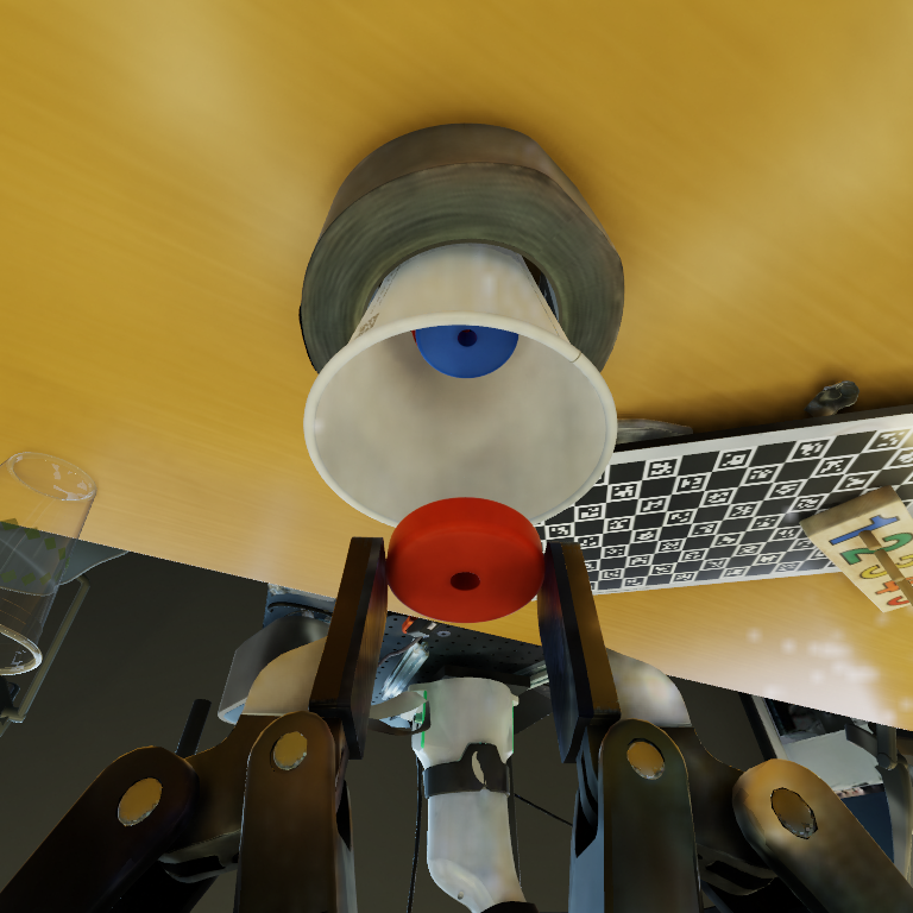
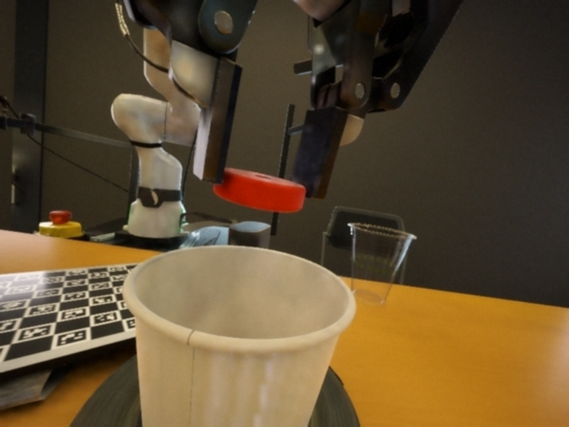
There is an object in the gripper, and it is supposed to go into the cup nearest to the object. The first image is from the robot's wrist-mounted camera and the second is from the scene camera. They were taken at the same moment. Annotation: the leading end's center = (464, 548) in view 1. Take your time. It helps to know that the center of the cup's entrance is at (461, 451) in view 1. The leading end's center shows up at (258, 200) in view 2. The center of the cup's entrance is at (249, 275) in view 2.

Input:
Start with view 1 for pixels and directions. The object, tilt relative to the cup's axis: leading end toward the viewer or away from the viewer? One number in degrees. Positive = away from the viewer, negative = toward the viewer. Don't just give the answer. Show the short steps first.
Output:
If it were straight, the object would be seen about 57° from end-on
It's seen about 50° from end-on
Its tail end leans 57 - 50 = 7° toward the viewer, so its leading end points away from the viewer
So: +7
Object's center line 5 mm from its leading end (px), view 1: (465, 564)
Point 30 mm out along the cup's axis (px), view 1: (462, 537)
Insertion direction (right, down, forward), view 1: [0.00, -0.72, 0.69]
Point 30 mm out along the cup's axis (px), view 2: (258, 206)
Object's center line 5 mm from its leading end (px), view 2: (260, 188)
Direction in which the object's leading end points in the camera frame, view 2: [-0.22, 0.95, 0.21]
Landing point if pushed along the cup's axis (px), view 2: (247, 274)
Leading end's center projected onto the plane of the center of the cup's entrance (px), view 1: (463, 453)

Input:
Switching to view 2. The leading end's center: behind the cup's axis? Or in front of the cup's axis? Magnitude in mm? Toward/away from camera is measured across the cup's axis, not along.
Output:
0.3 mm behind

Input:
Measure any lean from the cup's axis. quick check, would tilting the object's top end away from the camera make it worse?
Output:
no
